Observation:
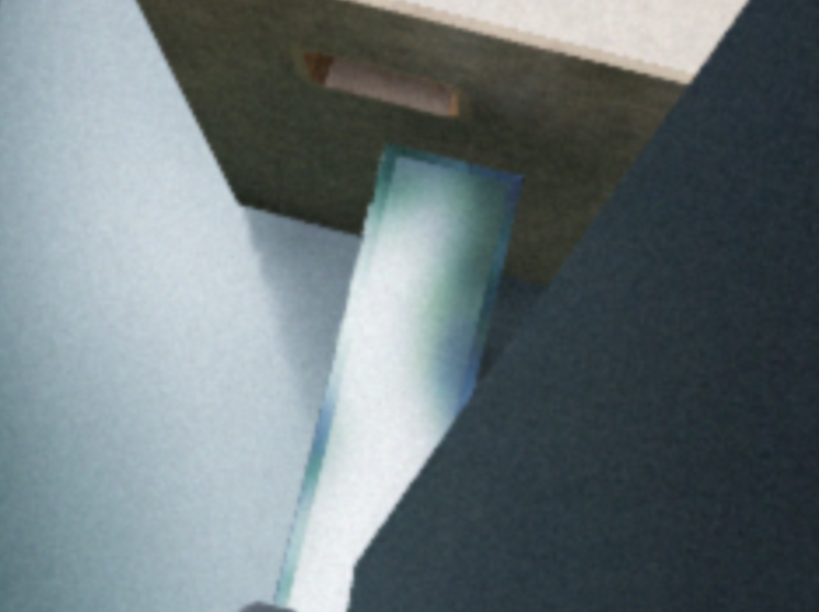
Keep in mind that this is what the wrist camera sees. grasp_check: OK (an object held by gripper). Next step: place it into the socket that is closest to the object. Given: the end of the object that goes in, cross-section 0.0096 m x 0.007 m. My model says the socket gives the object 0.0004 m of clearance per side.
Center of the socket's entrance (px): x=381, y=85
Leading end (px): x=452, y=164
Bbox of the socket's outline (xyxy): [302, 49, 458, 119]
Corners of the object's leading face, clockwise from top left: x=390, y=133, x=527, y=174, x=513, y=195, x=381, y=155
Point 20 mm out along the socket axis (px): x=296, y=373
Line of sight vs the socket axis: 76°
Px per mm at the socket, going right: 15.2
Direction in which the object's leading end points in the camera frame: [0.29, -0.95, 0.09]
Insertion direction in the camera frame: [0.28, -0.95, 0.10]
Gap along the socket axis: 4 mm
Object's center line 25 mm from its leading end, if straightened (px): x=345, y=533
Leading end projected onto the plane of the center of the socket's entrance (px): x=470, y=103

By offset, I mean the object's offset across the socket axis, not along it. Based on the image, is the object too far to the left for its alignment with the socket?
No

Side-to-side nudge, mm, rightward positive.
-6 mm

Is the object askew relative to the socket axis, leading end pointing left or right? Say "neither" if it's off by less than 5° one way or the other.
neither

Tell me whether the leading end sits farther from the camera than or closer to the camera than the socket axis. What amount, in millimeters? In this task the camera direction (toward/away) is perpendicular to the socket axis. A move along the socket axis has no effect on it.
Closer, 2 mm

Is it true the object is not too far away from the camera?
Yes
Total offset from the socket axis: 6 mm
